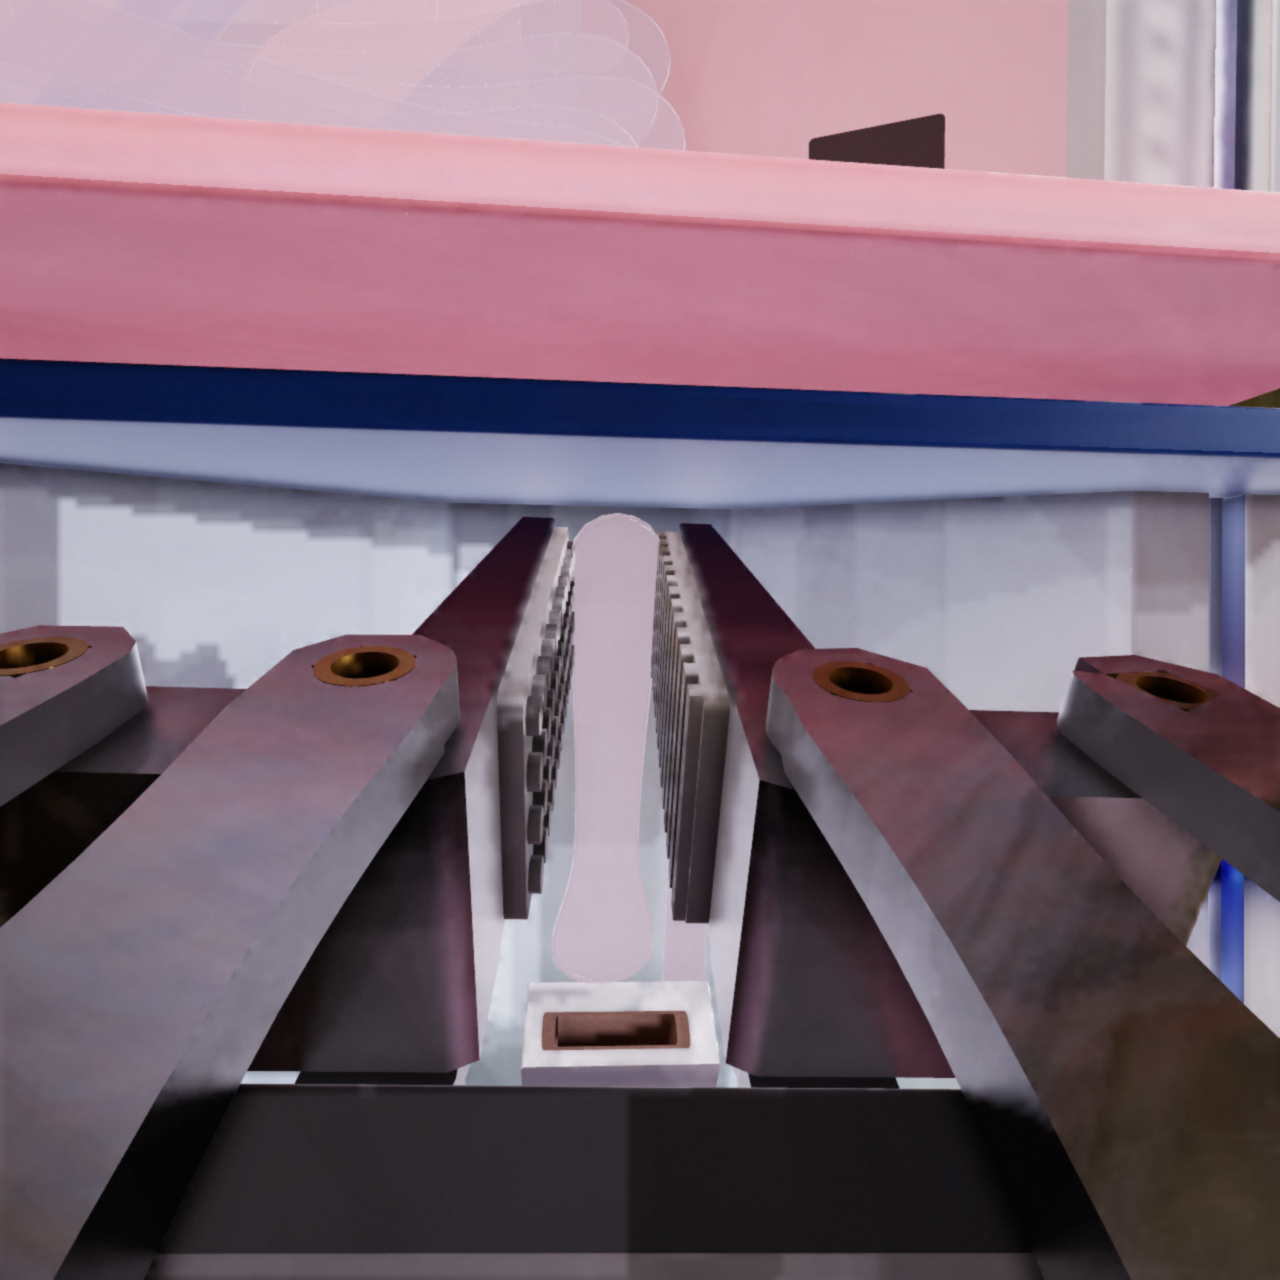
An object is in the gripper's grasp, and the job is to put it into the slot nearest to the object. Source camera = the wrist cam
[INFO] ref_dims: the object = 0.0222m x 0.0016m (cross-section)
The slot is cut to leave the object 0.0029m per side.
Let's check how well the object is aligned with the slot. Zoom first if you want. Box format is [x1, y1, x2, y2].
[450, 630, 870, 1050]
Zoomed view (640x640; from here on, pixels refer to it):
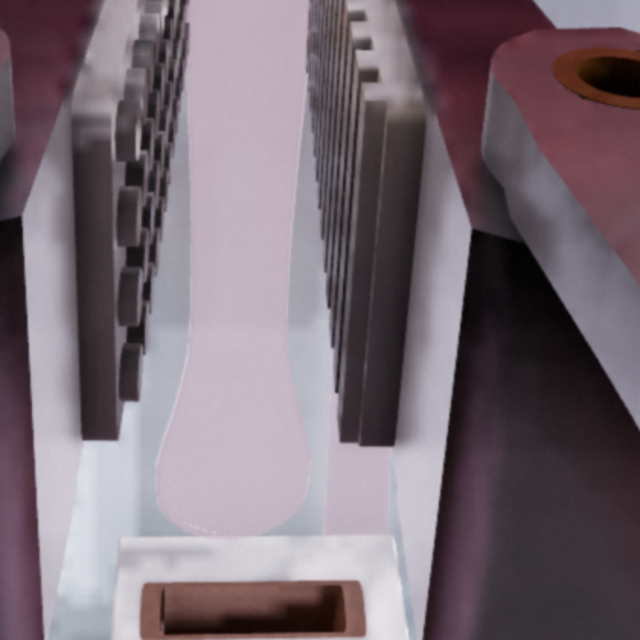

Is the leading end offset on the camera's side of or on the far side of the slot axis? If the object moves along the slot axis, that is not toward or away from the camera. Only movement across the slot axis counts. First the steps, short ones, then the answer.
Leading end at [231, 535], slot at [253, 609]
Gap along the axis ≈ 7.1 mm
Pushed straight in, it lands at [229, 563]
Its miss has a component of 44.2 px away from the camera
Scale that way ≈ 6.26 px/mm
Offset = 44.2 / 6.26 = 7.1 mm
So: Far side

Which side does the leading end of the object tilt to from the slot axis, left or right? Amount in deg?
1° right

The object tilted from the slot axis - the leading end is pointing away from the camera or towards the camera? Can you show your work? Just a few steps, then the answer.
If it were straight, the object would be seen about 33° from end-on
It's seen about 28° from end-on
Its back end leans 33 - 28 = 5° towards the camera, so its leading end points away from the camera
So: Away

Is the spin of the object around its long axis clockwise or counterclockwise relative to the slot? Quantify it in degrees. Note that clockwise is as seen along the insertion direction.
2° counterclockwise

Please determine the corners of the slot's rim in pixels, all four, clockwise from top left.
[161, 587], [342, 585], [347, 632], [159, 635]

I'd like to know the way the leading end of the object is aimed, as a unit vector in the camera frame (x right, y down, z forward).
[-0.05, 0.79, 0.61]

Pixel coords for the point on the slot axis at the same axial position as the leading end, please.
[255, 582]

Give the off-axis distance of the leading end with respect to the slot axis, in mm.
8.3
